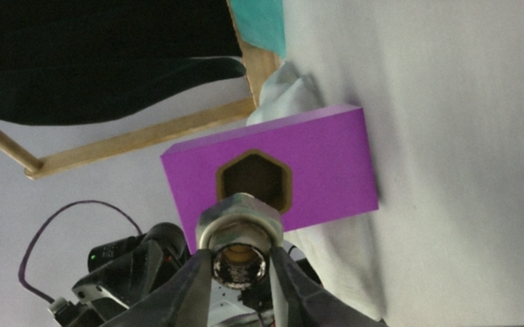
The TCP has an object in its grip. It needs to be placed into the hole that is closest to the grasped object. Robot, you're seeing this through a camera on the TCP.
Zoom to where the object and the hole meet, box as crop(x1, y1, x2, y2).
crop(150, 130, 330, 310)
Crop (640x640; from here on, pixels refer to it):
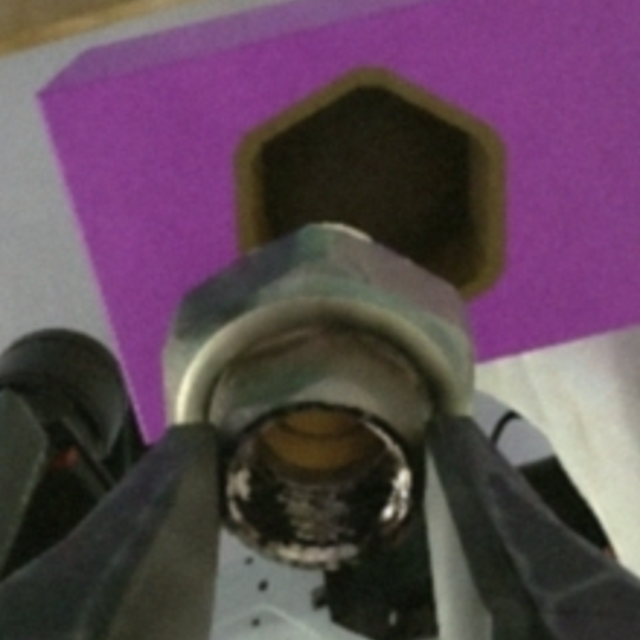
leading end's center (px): (326, 276)
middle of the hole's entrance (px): (371, 212)
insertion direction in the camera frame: [-0.06, -0.24, 0.97]
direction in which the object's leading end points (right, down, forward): [-0.04, -0.36, 0.93]
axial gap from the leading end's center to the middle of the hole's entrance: 27.2 mm
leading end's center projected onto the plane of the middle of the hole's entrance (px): (326, 221)
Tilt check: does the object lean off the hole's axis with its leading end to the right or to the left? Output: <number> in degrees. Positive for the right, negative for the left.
1
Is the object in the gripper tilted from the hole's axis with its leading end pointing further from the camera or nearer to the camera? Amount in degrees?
7° nearer
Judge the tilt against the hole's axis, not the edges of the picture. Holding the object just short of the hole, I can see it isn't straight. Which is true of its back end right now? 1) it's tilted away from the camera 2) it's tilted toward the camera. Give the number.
1
